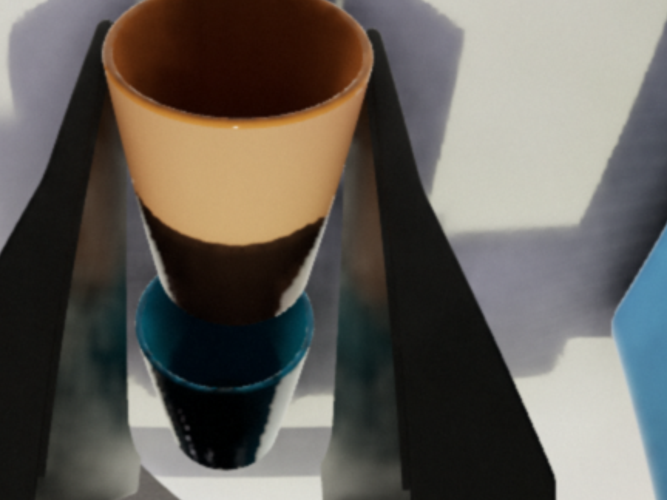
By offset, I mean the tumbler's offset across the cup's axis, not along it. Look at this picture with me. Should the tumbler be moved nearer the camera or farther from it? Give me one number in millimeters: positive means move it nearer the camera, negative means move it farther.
-3.8 mm
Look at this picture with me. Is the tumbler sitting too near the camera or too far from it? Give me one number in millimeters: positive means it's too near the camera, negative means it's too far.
+3.8 mm
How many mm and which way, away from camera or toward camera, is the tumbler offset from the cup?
3.8 mm toward the camera.
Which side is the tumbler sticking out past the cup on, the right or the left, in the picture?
right
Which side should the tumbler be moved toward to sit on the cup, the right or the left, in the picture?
left
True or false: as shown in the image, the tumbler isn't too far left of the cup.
True
